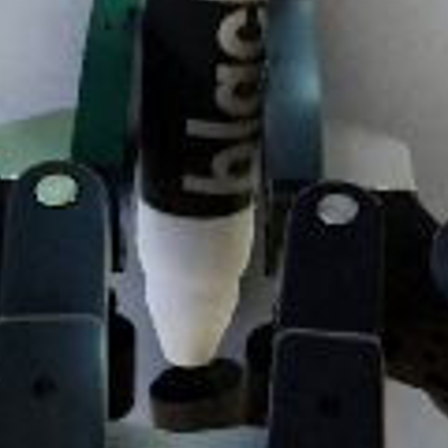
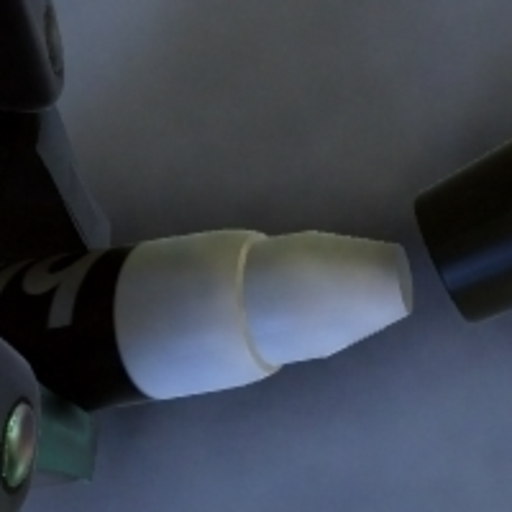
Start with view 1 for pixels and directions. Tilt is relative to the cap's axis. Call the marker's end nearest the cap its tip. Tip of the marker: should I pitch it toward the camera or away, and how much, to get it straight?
Toward, 8°

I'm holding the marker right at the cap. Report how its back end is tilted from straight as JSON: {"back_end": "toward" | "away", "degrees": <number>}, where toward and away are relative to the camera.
{"back_end": "toward", "degrees": 8}

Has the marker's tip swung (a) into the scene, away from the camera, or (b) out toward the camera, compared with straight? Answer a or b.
a

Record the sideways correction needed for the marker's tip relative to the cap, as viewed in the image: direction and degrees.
Right, 13°

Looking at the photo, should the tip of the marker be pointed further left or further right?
It should be pointed further right.
